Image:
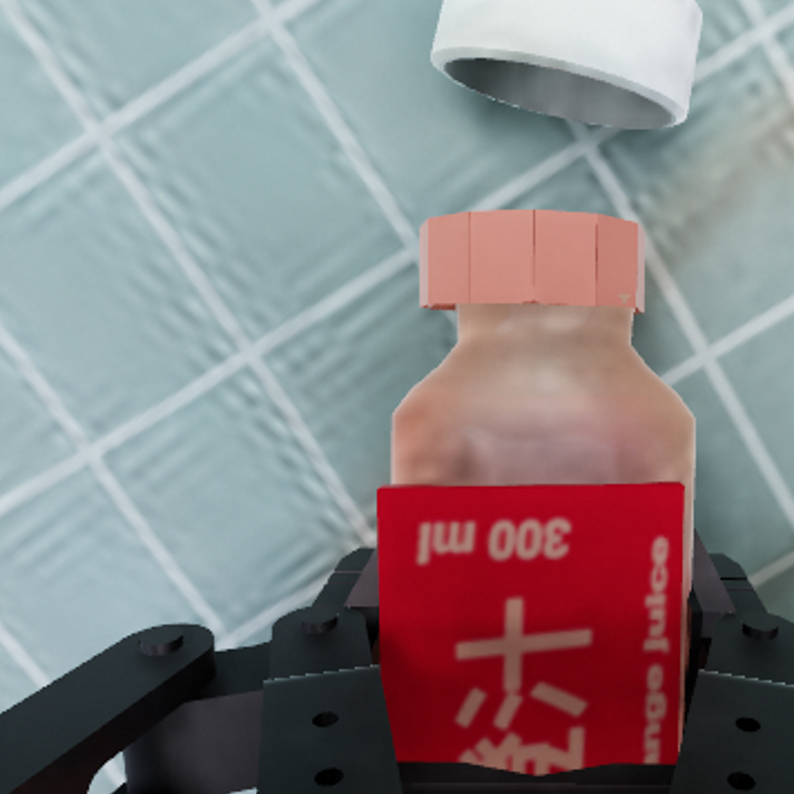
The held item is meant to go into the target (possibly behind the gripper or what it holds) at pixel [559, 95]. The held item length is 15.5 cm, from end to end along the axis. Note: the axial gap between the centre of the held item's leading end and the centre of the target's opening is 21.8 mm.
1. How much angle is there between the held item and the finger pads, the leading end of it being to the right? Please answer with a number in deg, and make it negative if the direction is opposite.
-1
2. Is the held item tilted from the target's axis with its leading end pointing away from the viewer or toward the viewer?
Away
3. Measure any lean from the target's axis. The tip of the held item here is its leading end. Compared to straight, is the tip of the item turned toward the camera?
No
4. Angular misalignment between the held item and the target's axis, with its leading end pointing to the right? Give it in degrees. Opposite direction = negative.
-10
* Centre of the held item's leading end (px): (533, 229)
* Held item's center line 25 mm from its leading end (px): (531, 383)
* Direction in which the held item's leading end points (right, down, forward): [0.02, -1.00, -0.09]
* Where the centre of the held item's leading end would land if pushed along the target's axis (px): (559, 89)
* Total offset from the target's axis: 0.50 cm
